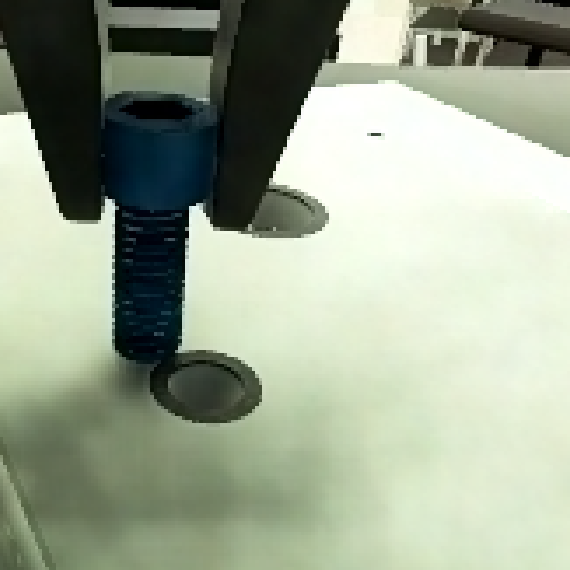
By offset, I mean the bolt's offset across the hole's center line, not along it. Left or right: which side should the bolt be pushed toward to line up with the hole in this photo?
right
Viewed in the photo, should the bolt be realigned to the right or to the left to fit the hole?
Right
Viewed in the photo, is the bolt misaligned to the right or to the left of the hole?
Left
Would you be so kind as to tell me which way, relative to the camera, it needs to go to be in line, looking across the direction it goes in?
Toward the camera
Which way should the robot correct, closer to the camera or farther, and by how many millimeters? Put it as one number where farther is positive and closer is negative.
-5.6 mm
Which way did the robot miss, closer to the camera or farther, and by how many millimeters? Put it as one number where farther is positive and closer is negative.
+5.6 mm
